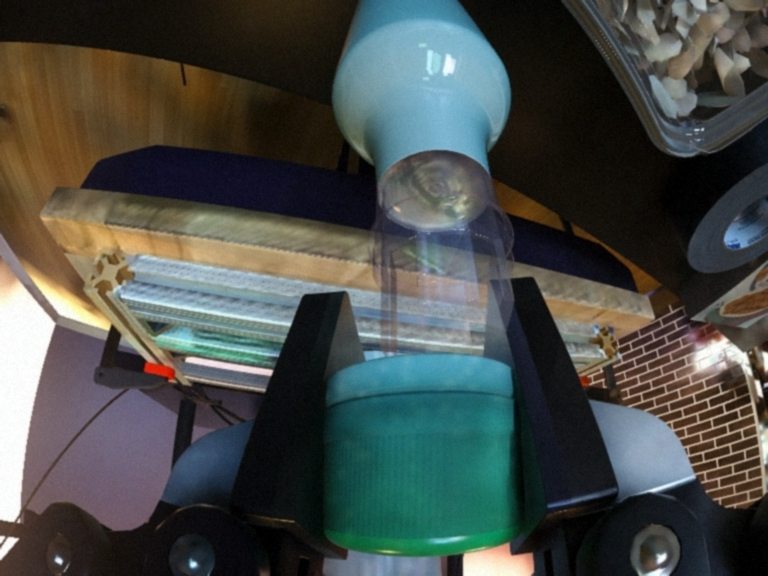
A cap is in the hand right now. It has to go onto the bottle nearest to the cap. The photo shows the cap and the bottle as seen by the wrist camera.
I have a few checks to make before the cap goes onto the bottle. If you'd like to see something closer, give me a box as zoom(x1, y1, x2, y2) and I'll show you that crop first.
zoom(190, 216, 550, 576)
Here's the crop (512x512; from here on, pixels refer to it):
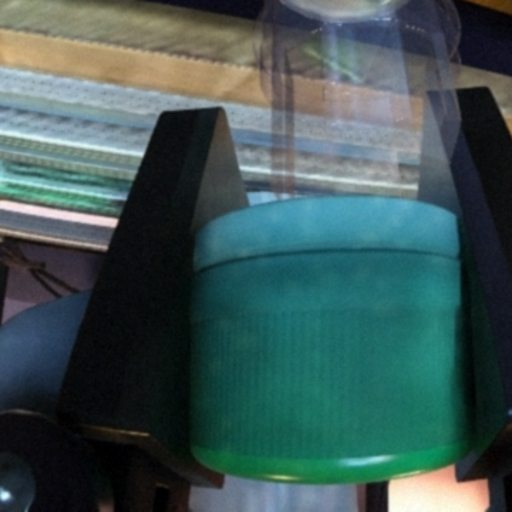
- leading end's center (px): [330, 245]
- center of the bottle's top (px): [370, 194]
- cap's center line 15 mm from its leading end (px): [333, 403]
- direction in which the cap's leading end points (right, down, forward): [0.01, -0.83, 0.55]
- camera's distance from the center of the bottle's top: 5.2 cm
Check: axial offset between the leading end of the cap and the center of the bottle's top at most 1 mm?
no
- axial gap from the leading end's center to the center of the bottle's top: 5.5 mm
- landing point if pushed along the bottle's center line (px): [328, 191]
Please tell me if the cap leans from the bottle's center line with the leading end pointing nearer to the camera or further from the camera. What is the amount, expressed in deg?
3.1° further
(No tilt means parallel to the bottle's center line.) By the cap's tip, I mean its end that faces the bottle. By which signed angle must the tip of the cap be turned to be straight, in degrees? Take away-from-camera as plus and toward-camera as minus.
-3.1°
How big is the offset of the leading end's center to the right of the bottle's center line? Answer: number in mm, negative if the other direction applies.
-4.3
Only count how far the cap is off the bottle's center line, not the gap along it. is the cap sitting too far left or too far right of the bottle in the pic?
too far left
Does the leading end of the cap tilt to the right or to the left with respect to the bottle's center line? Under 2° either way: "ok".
ok
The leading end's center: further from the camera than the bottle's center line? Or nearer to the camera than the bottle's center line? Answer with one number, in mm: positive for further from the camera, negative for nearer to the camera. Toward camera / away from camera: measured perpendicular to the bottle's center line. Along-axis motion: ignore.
-1.7
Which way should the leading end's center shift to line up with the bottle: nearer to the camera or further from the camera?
further
